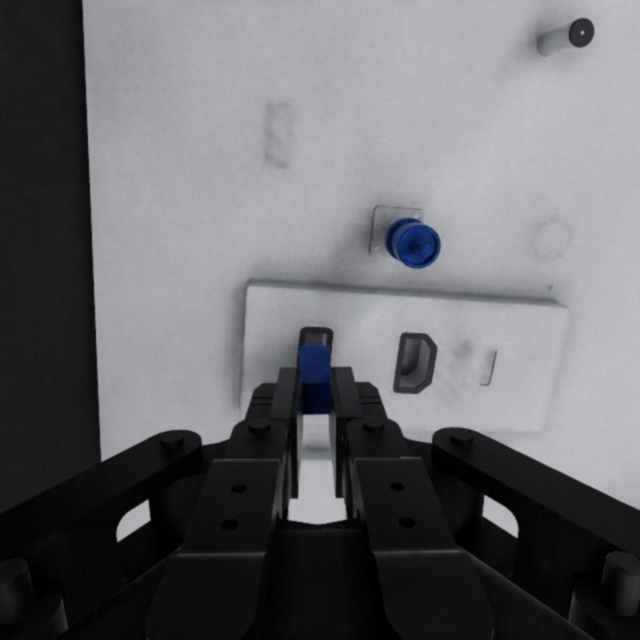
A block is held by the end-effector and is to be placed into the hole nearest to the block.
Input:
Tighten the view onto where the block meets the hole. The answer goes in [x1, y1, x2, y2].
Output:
[230, 290, 360, 420]
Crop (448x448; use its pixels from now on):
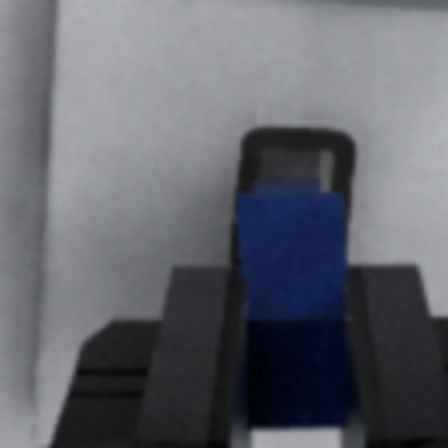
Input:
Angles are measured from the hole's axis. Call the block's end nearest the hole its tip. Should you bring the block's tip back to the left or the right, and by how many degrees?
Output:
The left, 3°
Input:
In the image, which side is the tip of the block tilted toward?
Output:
Right
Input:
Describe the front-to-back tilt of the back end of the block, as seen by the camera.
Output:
Leaning toward the camera
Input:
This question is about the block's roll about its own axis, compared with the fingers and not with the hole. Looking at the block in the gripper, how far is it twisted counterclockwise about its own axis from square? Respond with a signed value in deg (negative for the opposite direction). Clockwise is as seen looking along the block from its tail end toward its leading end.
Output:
1
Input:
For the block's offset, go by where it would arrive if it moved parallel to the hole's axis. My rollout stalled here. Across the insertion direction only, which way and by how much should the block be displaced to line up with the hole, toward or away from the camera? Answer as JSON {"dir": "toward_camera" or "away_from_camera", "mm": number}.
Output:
{"dir": "away_from_camera", "mm": 0.8}
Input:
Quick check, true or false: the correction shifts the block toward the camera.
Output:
False
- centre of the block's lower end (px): (288, 264)
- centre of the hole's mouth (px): (290, 239)
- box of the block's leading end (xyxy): [253, 176, 323, 351]
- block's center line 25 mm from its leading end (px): (295, 364)
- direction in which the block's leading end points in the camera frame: [-0.04, -0.25, 0.97]
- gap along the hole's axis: 0.82 cm
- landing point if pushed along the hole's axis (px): (281, 233)
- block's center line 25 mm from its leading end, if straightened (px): (316, 379)
